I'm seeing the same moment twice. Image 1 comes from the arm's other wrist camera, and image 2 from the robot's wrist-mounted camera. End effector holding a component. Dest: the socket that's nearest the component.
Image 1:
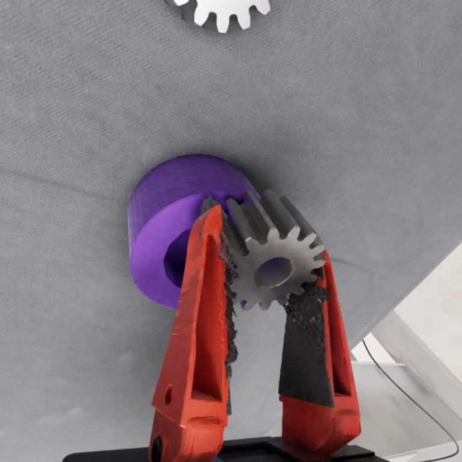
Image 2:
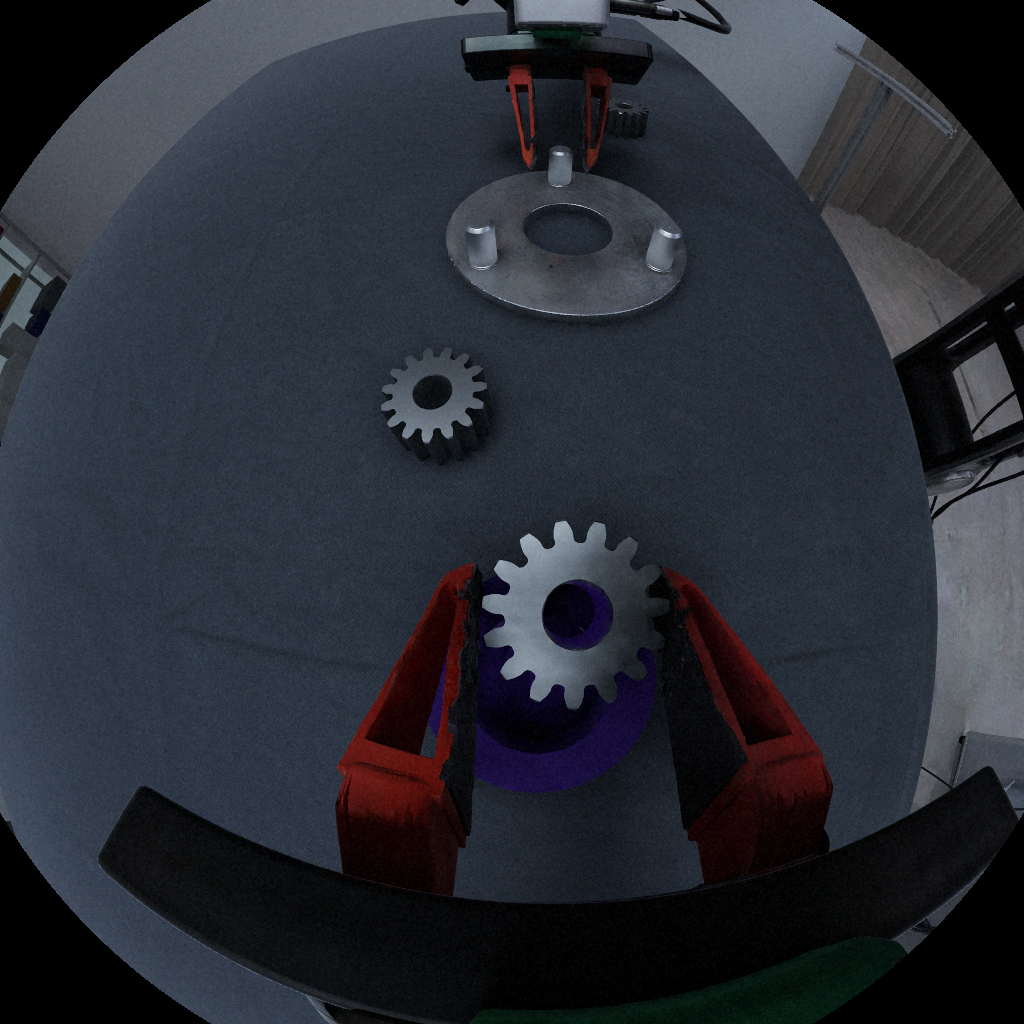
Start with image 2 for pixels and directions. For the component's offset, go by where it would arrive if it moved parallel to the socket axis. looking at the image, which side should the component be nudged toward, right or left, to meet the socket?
left
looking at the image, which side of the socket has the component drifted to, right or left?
right
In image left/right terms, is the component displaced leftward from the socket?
No
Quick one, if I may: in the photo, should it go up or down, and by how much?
Down, 23 mm
